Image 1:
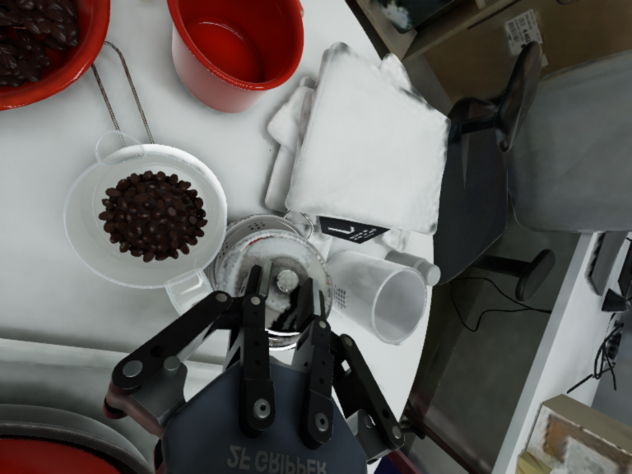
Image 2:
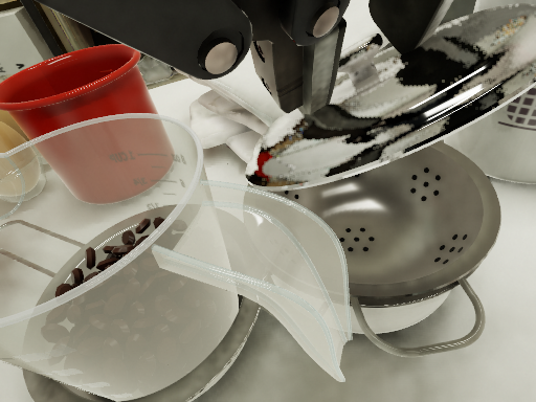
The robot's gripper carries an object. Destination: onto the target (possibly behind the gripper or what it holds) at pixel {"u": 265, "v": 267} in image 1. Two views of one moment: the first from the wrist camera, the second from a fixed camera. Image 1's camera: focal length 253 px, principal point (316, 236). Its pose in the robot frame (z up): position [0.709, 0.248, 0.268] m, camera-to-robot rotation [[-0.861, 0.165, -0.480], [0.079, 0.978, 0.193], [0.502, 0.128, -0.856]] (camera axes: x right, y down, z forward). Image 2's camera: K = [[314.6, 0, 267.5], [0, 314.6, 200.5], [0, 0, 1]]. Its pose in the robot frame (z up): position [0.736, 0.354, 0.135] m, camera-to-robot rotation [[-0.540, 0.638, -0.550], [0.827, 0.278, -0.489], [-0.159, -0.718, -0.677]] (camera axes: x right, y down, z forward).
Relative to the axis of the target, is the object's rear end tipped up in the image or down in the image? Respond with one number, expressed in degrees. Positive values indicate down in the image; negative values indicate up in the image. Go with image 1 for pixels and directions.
-28

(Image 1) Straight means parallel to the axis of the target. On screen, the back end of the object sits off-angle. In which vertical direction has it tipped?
Up

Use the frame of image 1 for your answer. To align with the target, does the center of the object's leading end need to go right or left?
Right

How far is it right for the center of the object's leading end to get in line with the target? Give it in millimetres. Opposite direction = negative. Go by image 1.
+1.4

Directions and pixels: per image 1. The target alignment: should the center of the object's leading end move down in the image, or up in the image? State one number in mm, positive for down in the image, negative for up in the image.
-4.5

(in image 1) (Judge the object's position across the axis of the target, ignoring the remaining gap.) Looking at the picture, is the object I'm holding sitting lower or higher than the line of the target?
lower

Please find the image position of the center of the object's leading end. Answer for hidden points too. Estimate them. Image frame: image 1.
(280, 285)

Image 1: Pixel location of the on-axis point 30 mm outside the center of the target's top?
(277, 276)

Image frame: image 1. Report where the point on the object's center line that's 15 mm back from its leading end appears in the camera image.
(287, 281)

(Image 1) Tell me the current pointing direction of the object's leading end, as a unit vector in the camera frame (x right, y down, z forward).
[-0.44, 0.35, 0.82]

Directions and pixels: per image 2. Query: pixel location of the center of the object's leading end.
(375, 102)

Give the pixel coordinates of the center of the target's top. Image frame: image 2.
(359, 188)

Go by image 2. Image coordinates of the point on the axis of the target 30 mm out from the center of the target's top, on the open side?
(362, 126)

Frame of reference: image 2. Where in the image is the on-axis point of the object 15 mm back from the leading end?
(356, 58)

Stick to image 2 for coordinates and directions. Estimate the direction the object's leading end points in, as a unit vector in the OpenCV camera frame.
[0.50, 0.79, 0.35]

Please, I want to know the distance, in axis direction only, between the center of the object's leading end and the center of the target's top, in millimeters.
40.7 mm

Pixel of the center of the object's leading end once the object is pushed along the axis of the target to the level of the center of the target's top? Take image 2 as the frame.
(367, 194)

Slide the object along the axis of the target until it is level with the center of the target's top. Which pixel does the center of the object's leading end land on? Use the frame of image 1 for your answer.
(264, 272)
